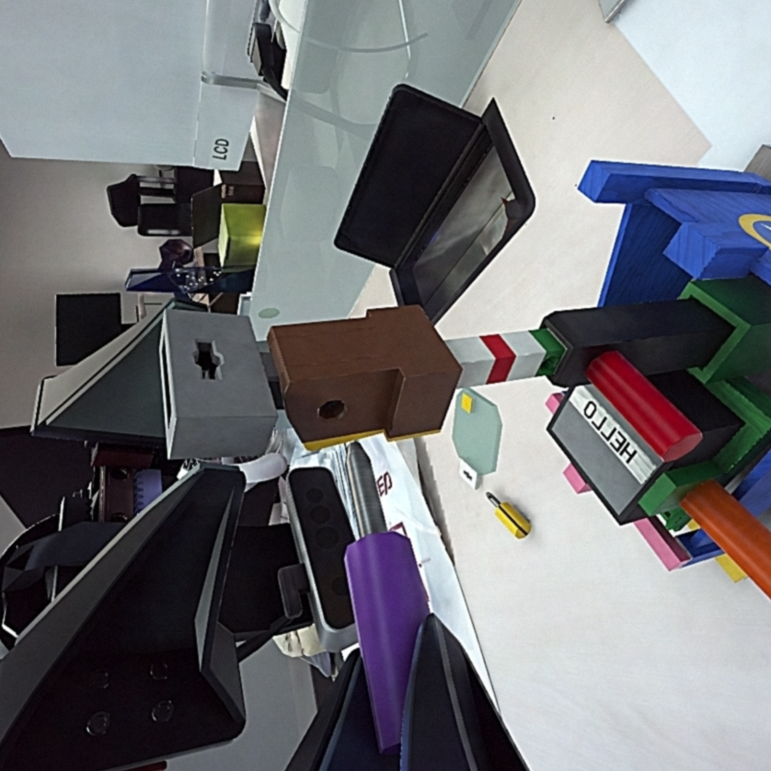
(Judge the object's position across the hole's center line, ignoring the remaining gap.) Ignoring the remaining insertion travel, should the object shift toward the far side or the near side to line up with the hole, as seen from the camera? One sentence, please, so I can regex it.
It should shift toward the near side.

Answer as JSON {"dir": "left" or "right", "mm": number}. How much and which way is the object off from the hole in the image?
{"dir": "right", "mm": 2}

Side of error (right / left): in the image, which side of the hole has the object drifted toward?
Right

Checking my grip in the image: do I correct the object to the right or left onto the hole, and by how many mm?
Left, 2 mm

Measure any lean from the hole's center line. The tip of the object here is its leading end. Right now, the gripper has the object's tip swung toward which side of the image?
Right

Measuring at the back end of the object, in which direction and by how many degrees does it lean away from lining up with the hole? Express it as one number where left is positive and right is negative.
+8°

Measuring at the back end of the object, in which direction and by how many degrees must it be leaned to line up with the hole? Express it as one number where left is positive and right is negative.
-8°
